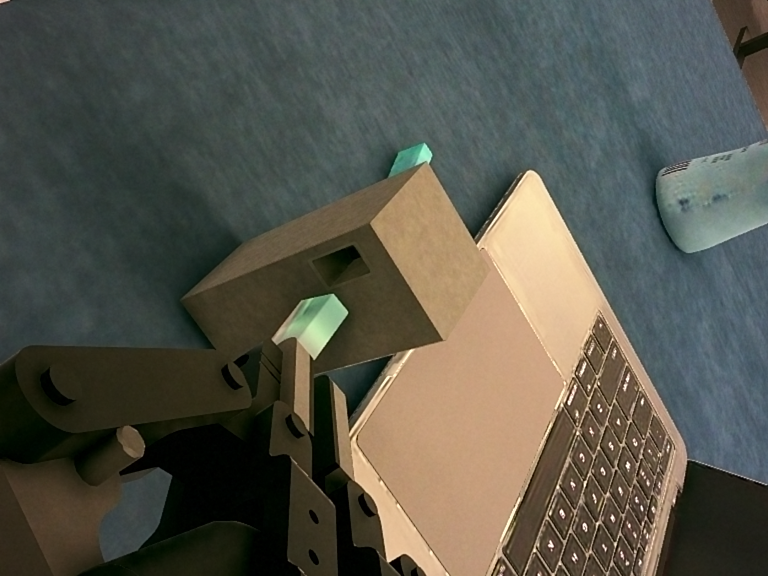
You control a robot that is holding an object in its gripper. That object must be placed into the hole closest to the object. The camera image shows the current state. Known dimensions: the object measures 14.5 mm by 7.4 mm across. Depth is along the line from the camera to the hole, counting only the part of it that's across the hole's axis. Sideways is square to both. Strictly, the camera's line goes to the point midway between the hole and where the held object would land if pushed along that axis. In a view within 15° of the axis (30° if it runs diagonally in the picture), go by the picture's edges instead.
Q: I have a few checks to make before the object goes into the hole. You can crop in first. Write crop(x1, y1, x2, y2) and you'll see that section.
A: crop(240, 180, 410, 350)
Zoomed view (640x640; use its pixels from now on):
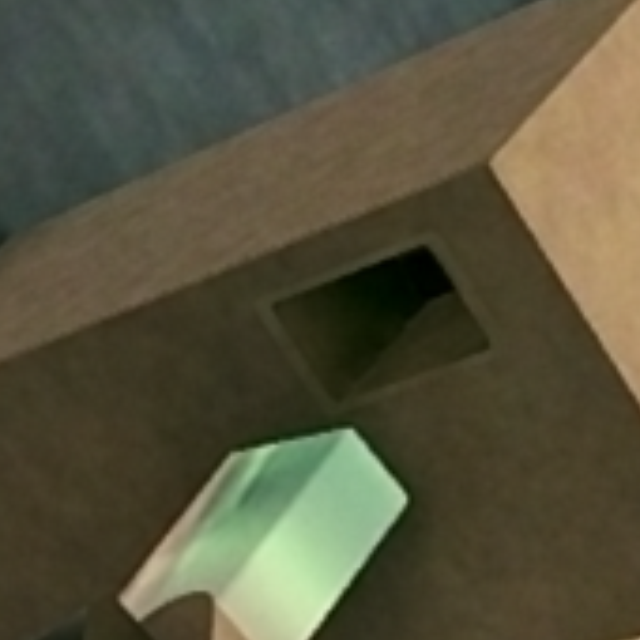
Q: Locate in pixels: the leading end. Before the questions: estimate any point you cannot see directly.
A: (320, 474)
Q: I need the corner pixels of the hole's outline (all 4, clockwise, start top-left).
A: (268, 305), (427, 242), (494, 347), (334, 404)
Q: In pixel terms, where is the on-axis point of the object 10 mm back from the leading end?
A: (247, 570)
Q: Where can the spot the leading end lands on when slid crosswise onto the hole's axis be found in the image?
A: (342, 367)
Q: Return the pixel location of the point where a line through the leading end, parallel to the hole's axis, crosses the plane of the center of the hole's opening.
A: (356, 432)
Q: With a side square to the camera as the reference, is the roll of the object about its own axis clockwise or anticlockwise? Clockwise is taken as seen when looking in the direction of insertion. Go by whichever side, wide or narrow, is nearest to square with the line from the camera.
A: Clockwise
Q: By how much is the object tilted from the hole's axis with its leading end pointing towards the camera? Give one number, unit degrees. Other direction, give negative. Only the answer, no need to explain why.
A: 12
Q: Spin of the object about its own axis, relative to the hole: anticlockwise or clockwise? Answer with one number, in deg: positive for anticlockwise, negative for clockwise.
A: 0
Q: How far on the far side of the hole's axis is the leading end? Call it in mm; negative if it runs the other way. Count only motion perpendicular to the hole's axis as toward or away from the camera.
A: 9.9
